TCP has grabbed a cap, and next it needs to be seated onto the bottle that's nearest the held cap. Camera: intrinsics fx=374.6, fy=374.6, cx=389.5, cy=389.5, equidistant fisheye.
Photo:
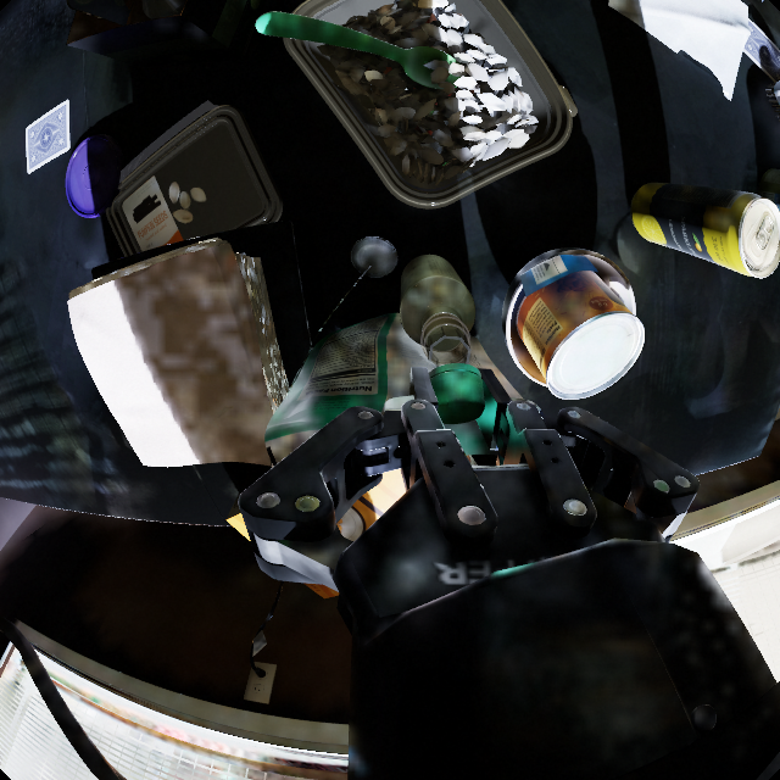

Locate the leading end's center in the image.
[453, 377]
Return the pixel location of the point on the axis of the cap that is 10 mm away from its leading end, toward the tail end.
[455, 397]
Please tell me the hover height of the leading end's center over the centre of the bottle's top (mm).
12
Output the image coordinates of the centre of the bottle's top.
[449, 355]
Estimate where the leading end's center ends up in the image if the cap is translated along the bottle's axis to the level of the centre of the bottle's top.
[450, 366]
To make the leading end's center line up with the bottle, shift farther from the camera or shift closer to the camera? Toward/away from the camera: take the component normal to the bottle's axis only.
Closer
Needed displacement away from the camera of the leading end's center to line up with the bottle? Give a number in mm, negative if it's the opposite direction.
-6
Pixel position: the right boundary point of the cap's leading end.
[480, 374]
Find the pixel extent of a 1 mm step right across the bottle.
2.1
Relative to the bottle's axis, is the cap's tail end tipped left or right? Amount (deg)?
7° left
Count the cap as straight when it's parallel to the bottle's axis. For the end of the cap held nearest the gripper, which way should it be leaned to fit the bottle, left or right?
right
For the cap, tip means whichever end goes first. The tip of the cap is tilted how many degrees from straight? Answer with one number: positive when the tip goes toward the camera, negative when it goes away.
+31°
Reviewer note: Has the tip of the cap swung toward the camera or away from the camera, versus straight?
The tip has swung 31° toward the camera.
